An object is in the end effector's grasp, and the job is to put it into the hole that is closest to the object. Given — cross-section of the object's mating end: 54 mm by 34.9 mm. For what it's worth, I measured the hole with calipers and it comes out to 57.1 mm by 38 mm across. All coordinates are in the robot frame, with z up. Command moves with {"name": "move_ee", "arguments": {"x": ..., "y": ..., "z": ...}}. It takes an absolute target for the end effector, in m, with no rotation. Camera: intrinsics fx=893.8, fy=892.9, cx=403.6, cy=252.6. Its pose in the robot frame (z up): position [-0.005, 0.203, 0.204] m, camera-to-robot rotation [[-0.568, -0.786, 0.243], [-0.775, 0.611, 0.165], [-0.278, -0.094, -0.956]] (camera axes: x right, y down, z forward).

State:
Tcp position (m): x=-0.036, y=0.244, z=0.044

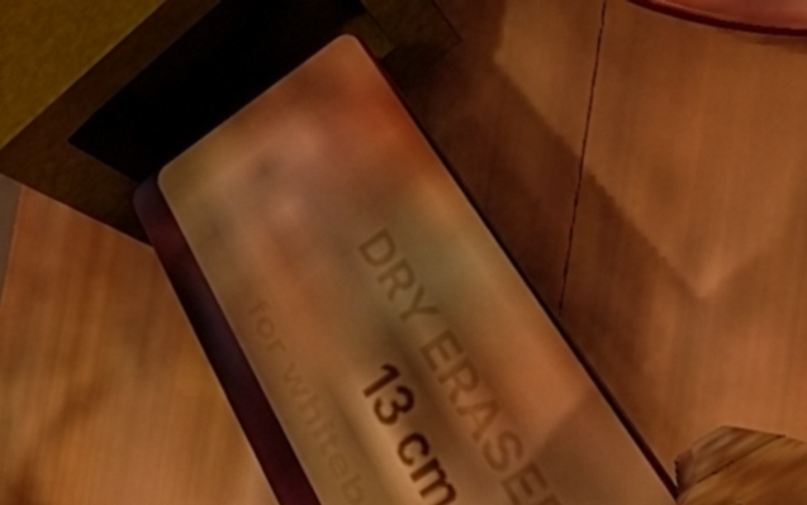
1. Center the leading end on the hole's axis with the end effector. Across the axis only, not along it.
{"name": "move_ee", "arguments": {"x": -0.032, "y": 0.241, "z": 0.057}}
